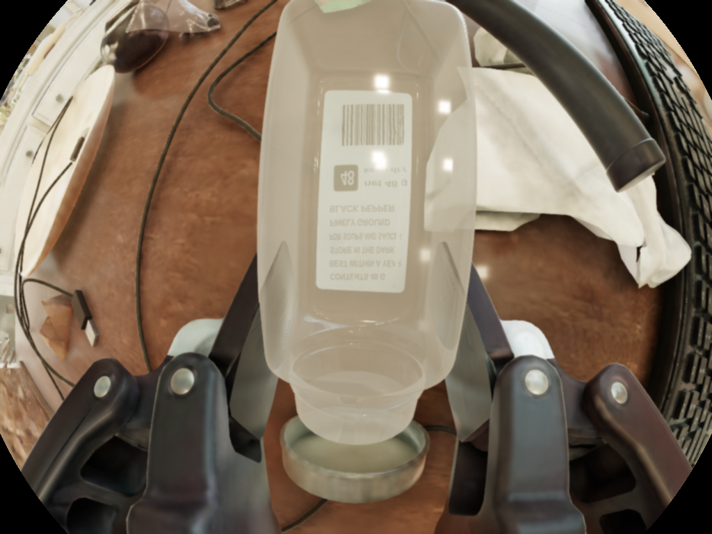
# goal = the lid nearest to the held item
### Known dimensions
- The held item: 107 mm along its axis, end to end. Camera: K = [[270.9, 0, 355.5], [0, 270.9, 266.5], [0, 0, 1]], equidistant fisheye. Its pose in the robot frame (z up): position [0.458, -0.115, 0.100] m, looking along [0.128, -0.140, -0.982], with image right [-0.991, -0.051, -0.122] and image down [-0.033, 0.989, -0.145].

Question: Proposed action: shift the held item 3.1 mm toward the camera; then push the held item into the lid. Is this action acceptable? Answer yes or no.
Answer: No. Swing the held item's tail end 17.8° away from the camera, pivoting on its leading end. Then make that move, and guide it straight in.
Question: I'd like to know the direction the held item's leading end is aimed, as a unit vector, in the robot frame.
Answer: [0.03, 0.95, -0.31]
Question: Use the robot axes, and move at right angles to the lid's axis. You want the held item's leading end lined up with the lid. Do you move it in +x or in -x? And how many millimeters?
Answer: -x, 0.7 mm
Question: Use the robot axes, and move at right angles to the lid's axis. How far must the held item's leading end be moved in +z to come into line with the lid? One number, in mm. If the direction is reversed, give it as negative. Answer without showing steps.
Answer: 3.1
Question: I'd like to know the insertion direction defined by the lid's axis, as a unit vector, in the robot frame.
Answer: [0.00, 1.00, -0.01]
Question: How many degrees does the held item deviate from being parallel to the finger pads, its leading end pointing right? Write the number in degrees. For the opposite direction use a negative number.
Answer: -2.5
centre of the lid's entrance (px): [355, 433]
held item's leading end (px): [355, 402]
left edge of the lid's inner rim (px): [286, 427]
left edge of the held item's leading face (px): [297, 397]
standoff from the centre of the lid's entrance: 9.5 mm
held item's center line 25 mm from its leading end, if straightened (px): [360, 323]
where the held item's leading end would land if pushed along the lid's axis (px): [354, 429]
